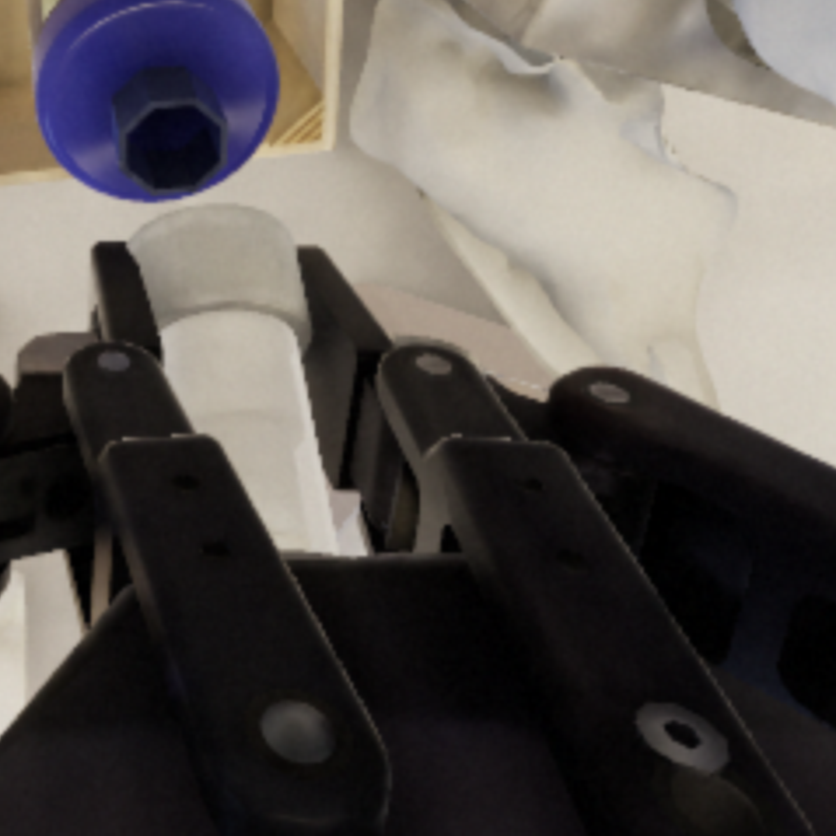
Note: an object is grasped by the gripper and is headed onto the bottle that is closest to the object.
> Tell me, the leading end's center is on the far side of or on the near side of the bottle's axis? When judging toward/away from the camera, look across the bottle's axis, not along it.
Far side

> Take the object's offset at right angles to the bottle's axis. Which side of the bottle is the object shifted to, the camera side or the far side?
The far side, 2 mm.

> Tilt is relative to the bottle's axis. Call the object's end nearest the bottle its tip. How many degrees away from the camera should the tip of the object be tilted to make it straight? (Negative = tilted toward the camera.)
18°

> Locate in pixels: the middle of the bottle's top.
[174, 148]

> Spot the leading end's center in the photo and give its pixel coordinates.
[207, 254]

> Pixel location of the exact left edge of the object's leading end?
[124, 269]

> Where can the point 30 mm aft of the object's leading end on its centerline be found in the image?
[233, 429]

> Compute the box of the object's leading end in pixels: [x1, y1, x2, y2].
[122, 202, 294, 300]

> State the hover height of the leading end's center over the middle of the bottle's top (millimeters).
31 mm

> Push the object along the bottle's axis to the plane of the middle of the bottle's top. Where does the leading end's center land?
[175, 157]

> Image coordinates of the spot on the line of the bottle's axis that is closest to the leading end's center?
[206, 244]

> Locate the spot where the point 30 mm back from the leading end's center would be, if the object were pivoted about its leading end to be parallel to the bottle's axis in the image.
[250, 384]
